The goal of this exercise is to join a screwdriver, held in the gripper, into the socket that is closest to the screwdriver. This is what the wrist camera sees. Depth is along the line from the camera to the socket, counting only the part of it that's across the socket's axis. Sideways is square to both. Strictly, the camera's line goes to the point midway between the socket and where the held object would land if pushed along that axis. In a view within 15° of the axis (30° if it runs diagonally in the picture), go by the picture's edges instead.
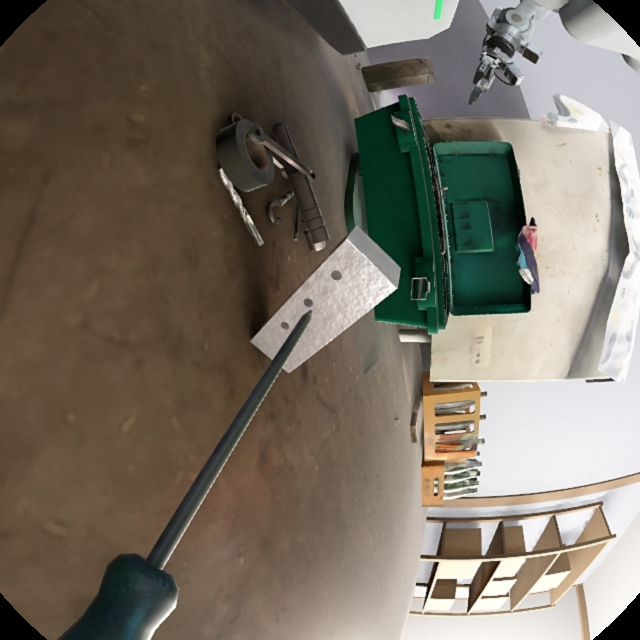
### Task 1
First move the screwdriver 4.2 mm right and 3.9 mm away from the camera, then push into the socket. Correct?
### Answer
No. That move goes the wrong way. Shift the screwdriver 4.2 mm left and 3.9 mm away from the camera. Then slide it straight in.
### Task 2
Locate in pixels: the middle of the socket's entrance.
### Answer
[308, 302]
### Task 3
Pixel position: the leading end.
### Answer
[311, 311]
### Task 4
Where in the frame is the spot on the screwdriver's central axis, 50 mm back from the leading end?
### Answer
[275, 366]
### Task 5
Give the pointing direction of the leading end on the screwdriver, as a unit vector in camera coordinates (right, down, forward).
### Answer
[0.31, -0.54, 0.79]
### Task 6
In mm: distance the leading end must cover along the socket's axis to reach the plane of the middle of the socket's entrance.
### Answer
10.9 mm
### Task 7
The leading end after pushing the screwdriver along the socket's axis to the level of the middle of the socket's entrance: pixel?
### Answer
[316, 302]
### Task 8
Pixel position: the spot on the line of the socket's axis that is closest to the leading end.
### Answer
[302, 311]
